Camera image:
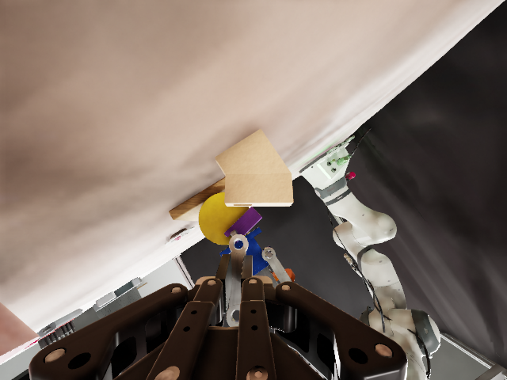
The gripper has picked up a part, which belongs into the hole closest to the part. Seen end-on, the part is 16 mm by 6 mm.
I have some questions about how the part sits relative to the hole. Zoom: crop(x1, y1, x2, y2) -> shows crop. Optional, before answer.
crop(160, 160, 320, 320)
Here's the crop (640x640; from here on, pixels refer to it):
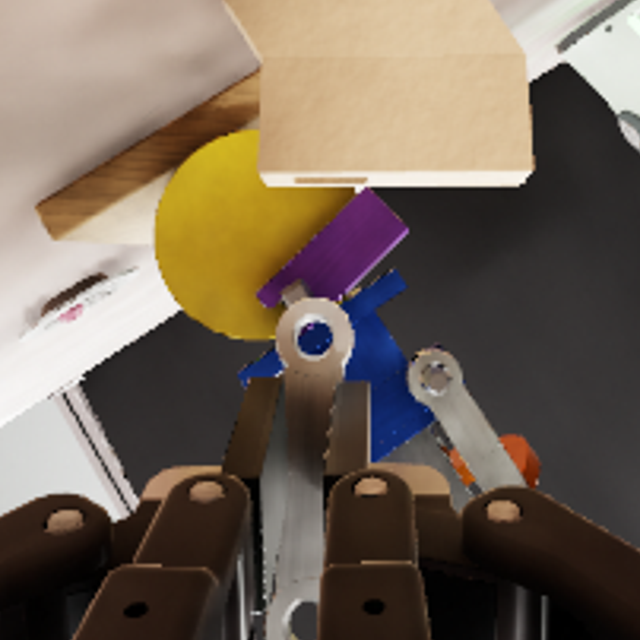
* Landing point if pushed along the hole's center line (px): (317, 176)
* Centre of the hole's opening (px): (330, 180)
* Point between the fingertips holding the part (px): (312, 433)
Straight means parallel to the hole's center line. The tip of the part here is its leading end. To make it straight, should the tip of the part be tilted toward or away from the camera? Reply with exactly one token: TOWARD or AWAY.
TOWARD
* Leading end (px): (315, 299)
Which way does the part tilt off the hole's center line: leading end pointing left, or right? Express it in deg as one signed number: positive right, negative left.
0
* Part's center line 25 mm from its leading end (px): (313, 425)
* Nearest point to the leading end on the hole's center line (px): (328, 300)
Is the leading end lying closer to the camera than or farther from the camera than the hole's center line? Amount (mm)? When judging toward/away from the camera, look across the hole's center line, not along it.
Hard to tell from this view: probably between 6.0 mm closer and 9.0 mm farther. A closer look or another angle would help.
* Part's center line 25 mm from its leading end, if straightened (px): (313, 424)
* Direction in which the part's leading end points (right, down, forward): [0.00, -0.93, 0.35]
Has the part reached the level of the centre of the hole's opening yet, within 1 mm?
No
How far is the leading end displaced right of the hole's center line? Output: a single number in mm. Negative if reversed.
-2.8
